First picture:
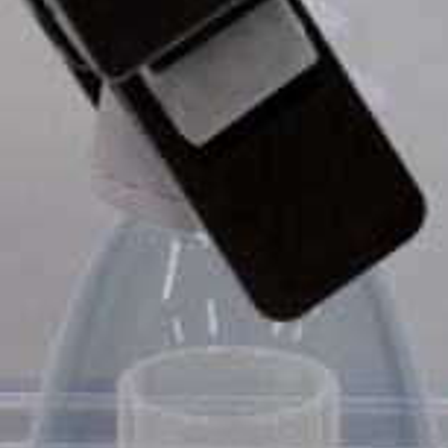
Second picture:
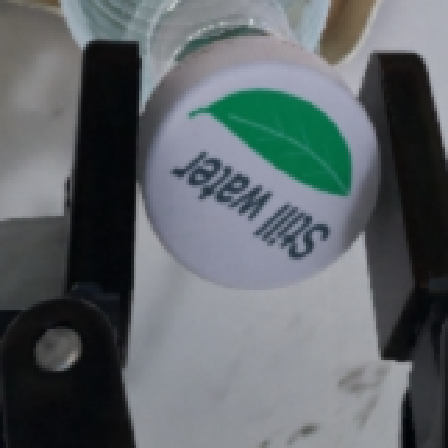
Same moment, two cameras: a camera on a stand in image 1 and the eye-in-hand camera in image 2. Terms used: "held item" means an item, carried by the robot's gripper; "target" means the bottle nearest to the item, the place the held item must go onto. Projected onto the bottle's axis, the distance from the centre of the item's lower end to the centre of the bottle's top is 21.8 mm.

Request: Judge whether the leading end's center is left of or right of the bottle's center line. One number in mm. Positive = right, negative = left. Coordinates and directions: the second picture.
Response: -0.1
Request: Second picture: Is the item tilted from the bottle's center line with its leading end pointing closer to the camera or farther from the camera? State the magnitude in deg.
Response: 9° farther
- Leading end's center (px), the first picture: (228, 200)
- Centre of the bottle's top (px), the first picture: (228, 381)
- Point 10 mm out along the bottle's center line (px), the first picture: (228, 299)
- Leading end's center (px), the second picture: (250, 146)
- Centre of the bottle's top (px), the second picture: (233, 88)
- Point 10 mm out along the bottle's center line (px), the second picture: (241, 113)
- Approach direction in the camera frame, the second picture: [-0.22, -0.29, 0.93]
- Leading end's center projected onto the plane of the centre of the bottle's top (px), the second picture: (233, 88)
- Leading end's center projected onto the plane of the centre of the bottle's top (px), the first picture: (228, 381)
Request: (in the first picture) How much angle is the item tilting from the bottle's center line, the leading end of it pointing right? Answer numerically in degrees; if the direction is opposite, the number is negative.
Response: -9
